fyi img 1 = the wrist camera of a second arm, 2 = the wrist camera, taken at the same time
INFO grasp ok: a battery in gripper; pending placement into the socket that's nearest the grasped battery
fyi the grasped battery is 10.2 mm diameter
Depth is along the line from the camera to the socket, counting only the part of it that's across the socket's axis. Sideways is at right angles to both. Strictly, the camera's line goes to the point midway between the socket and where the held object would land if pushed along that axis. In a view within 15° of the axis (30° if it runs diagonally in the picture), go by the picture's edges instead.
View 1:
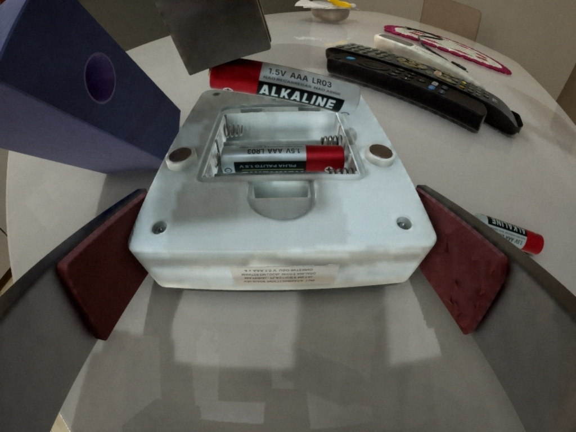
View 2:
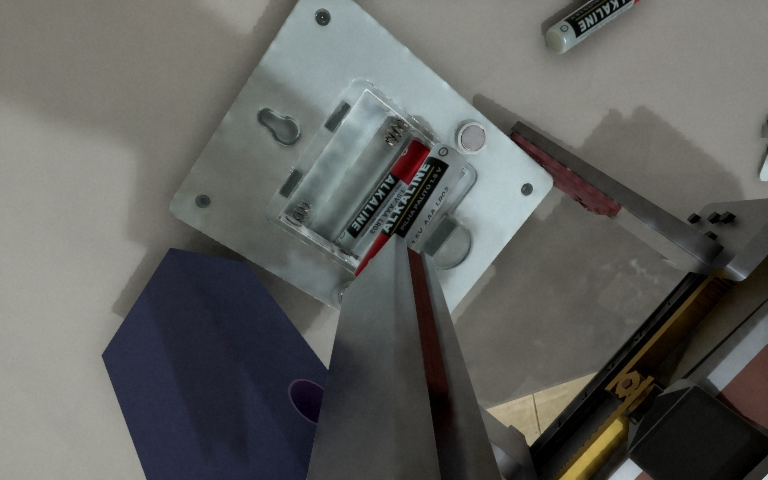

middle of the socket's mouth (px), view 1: (101, 77)
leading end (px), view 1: (209, 71)
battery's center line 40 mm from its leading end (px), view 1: (341, 97)
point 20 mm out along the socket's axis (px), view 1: (157, 62)
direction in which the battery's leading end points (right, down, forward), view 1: [-0.97, -0.13, -0.21]
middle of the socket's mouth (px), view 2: (314, 401)
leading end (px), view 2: (366, 288)
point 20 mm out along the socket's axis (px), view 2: (356, 346)
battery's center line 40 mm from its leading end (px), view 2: (442, 165)
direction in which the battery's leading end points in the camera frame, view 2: [-0.53, 0.84, -0.08]
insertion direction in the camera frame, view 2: [-0.59, 0.80, 0.15]
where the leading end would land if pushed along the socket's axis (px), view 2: (298, 378)
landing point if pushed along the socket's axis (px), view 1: (115, 89)
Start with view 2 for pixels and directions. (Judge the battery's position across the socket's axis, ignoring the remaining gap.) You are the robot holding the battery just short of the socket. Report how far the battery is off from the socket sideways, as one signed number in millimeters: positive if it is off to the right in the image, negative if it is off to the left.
-7.3 mm
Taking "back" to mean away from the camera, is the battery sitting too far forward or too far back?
too far back
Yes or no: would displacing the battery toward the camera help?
Yes
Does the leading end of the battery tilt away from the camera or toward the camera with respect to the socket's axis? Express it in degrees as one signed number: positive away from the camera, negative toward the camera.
-13
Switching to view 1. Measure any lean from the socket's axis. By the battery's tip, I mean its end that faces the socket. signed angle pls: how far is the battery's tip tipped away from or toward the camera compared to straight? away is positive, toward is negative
-4°
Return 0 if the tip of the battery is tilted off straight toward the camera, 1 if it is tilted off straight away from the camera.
0
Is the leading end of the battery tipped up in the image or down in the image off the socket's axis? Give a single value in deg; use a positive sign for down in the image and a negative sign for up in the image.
-13
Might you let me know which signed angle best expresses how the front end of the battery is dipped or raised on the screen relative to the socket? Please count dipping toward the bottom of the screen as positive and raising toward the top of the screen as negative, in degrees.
-13°
